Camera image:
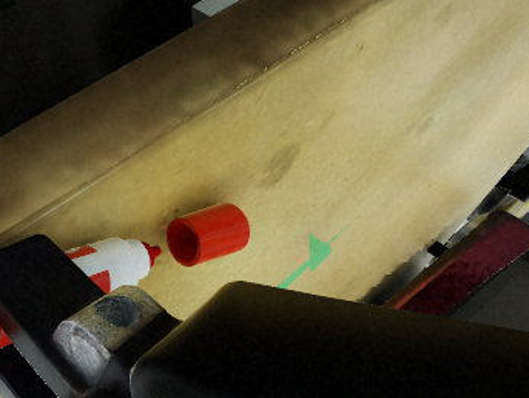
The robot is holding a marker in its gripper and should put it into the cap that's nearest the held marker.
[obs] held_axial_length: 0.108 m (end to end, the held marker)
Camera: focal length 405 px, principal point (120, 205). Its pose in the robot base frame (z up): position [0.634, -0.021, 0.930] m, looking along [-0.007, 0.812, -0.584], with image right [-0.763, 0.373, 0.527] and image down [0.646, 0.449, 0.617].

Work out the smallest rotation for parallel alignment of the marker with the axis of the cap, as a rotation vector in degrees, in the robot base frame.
[3, 4, 5]
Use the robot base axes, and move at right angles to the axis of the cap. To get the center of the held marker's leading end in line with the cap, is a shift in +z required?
yes
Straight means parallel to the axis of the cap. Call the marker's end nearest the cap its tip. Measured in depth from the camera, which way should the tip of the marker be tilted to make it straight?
Toward the camera
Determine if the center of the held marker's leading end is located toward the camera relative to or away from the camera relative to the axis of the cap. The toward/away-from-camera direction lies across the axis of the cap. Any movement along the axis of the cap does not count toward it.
away
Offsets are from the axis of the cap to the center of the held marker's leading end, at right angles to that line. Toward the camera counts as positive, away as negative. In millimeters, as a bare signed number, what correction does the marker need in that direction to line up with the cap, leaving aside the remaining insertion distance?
4
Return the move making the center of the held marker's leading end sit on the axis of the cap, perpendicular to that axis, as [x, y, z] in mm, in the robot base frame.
[-2.3, -2.6, 2.4]
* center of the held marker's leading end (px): (157, 250)
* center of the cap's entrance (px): (182, 242)
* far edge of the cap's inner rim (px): (170, 246)
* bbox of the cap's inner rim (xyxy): [168, 222, 197, 262]
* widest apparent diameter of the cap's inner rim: 42 px
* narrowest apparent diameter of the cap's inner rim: 27 px
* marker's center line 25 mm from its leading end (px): (97, 272)
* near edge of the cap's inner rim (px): (195, 238)
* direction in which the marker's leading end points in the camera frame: [0.75, -0.18, 0.64]
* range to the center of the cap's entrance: 13.4 cm
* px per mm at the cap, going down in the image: 3.1
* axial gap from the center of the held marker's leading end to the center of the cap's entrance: 7 mm
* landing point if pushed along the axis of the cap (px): (174, 244)
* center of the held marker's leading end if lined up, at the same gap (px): (165, 248)
